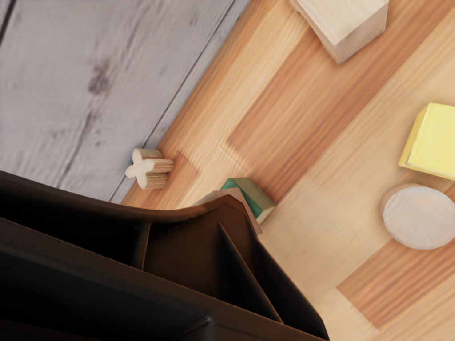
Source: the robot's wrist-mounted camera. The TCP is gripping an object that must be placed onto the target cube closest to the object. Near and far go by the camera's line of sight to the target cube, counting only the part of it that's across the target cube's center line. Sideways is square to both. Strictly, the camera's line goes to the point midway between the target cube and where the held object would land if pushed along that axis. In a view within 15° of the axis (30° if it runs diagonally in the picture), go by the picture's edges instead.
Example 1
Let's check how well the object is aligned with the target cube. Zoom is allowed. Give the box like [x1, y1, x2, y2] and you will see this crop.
[160, 140, 330, 310]
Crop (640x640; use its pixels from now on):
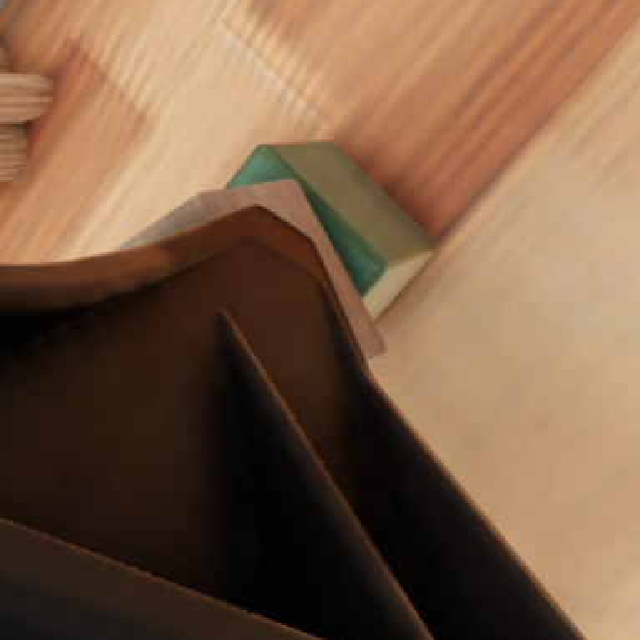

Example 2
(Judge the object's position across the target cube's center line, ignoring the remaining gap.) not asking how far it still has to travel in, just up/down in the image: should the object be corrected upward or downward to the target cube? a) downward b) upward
b

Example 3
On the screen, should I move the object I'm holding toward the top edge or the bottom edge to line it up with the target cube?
top

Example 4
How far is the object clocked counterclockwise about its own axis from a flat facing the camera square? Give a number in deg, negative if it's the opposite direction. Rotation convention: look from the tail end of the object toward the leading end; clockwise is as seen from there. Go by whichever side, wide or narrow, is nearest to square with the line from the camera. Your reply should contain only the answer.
+8

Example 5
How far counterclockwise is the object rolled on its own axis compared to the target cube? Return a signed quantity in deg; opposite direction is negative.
-17

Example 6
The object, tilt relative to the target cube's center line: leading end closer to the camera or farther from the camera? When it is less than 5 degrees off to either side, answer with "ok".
ok

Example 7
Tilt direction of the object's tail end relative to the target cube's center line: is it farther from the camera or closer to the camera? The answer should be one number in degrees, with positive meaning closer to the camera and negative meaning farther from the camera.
-1
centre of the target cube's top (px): x=268, y=265
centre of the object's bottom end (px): x=268, y=305
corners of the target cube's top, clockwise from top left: x=258, y=139, x=388, y=268, x=279, y=392, x=162, y=262
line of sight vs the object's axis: 30 degrees
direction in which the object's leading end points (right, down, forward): [0.48, -0.01, 0.88]
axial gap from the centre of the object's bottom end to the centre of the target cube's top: 5.6 mm
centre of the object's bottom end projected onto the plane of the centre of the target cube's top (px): x=283, y=299
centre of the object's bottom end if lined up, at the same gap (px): x=252, y=270
